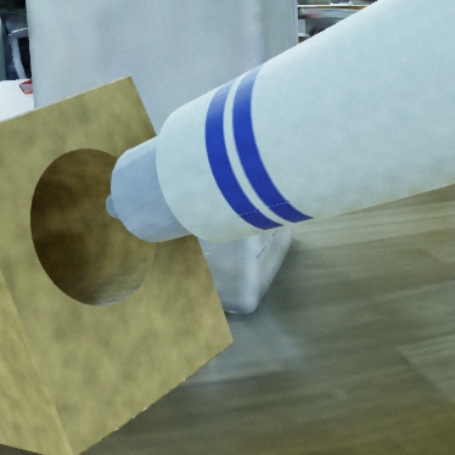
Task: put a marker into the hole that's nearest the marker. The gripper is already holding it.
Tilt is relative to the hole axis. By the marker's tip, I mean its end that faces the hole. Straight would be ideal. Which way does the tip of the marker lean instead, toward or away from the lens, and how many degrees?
Away from the lens, 3°

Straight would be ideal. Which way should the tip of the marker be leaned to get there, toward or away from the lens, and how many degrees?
Toward the lens, 3°

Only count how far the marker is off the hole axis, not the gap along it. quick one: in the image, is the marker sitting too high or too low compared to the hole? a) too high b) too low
a

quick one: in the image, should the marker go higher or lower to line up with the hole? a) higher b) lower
b

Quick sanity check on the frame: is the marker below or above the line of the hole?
Above

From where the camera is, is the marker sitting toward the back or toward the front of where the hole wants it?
back

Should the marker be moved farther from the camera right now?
No
